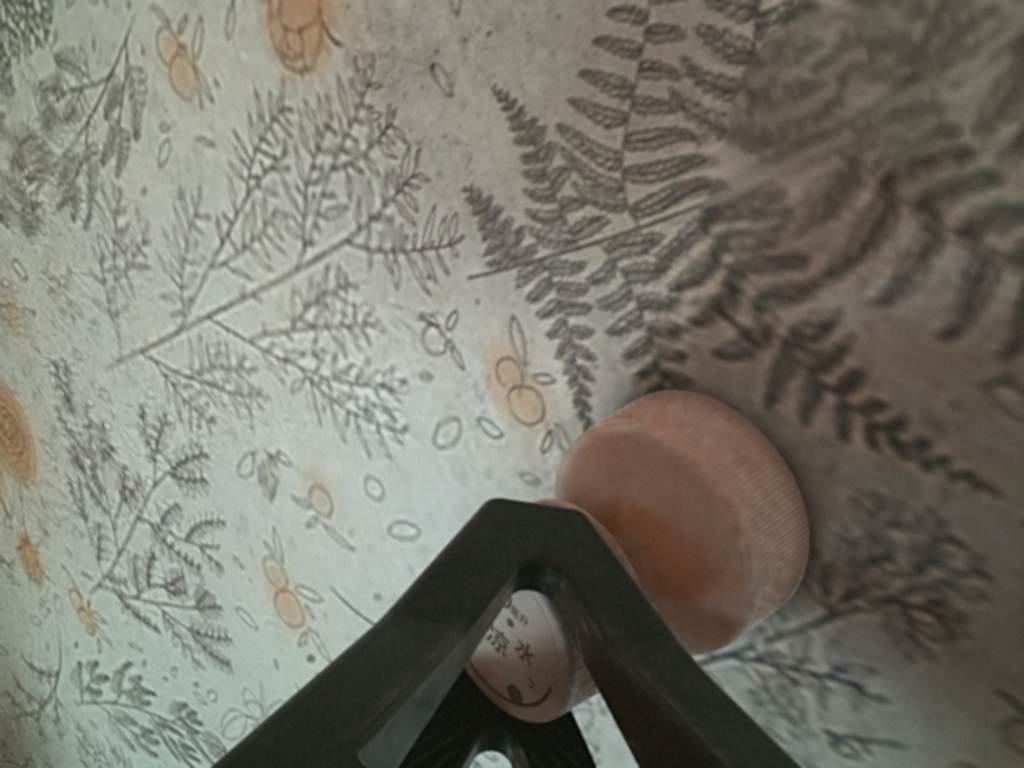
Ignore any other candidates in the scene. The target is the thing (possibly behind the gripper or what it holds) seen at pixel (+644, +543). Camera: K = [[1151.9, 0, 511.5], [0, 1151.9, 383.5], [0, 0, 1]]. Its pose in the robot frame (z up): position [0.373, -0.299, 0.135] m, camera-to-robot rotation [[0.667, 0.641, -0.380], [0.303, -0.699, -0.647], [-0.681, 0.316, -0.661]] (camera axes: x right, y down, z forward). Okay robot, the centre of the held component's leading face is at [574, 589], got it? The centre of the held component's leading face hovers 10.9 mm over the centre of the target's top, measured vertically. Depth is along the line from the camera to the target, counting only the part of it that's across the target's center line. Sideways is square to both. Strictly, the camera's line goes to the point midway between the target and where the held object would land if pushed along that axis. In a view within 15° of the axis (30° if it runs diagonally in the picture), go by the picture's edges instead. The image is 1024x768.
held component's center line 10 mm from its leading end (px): [526, 617]
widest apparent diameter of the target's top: 255 px
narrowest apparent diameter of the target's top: 173 px
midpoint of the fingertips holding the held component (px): [518, 586]
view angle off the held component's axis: 53°
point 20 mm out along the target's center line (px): [558, 602]
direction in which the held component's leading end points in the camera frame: [0.73, -0.29, 0.62]
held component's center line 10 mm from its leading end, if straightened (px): [529, 620]

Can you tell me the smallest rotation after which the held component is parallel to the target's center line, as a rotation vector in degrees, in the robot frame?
[-1, 4, 0]

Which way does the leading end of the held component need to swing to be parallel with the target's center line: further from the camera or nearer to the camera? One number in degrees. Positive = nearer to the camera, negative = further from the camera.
-2

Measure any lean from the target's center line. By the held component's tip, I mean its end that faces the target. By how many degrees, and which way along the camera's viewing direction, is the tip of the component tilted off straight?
2° toward the camera

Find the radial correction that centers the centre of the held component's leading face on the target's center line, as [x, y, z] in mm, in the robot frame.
[2.1, 6.4, 0.0]

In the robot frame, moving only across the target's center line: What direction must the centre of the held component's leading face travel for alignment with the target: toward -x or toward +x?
+x

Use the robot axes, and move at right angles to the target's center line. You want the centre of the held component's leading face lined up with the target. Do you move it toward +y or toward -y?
+y

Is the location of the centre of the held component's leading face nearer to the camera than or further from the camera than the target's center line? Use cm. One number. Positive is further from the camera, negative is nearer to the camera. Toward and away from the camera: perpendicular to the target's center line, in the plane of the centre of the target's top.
0.7

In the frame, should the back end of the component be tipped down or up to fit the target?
down
